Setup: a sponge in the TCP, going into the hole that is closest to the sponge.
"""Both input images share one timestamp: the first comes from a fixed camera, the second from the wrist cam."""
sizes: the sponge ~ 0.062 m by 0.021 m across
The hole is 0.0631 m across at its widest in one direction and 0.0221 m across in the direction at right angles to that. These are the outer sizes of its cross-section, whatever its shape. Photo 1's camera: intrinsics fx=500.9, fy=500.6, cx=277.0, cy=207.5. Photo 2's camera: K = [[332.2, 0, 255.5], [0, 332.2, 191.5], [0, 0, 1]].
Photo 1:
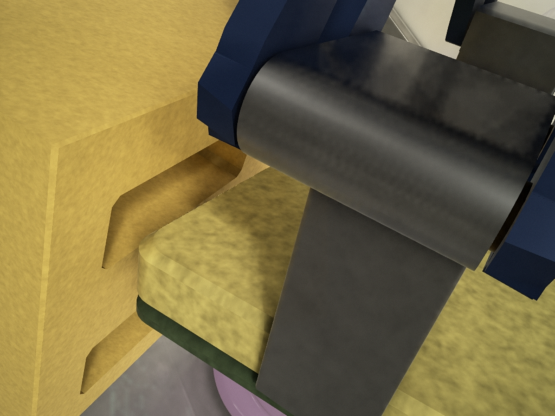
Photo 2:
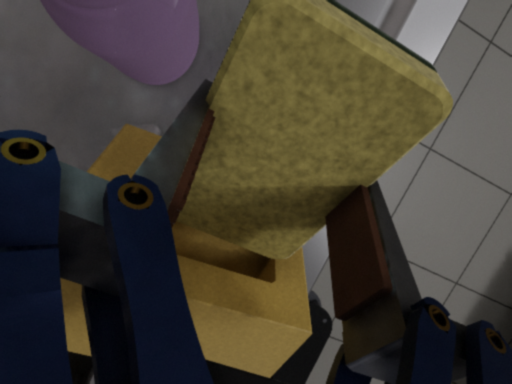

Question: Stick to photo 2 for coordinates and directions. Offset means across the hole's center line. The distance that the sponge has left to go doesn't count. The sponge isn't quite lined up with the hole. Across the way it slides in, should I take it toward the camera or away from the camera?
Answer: toward
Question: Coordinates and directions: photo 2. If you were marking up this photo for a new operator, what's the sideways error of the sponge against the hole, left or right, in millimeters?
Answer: Right, 1.1 mm
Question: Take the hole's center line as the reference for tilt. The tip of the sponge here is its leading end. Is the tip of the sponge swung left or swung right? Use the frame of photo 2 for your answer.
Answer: It's swung left.
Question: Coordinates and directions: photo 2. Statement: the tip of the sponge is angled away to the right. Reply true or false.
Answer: false
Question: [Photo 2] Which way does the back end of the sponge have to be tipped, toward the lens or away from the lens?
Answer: Away from the lens
